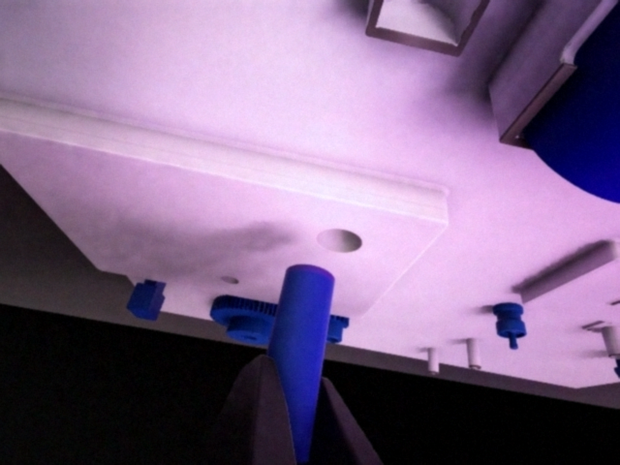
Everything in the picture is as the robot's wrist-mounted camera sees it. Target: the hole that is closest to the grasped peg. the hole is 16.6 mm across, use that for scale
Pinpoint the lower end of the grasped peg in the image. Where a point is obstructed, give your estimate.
(310, 275)

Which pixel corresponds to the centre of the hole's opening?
(338, 241)

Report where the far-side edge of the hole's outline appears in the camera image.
(336, 252)

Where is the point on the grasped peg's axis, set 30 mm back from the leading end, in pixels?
(291, 373)

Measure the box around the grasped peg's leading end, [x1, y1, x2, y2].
[286, 263, 335, 285]

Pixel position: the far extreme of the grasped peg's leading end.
(309, 284)

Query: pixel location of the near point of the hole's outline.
(341, 229)

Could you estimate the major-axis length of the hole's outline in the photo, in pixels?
46 px

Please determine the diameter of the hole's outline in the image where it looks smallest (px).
23 px

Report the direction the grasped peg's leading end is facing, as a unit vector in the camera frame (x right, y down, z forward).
[0.18, -0.84, 0.52]

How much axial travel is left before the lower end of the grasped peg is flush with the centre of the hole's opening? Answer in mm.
19 mm

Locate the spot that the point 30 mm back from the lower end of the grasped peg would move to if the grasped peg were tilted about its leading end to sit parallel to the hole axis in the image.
(294, 374)

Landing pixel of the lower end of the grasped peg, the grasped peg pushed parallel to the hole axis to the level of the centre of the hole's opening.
(318, 225)

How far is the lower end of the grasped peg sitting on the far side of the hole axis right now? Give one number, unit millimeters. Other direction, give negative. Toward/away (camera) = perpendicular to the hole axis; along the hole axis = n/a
-9

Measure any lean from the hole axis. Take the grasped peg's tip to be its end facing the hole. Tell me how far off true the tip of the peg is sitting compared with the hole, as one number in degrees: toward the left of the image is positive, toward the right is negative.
-1.9°

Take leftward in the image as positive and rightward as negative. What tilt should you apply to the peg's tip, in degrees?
1.9°
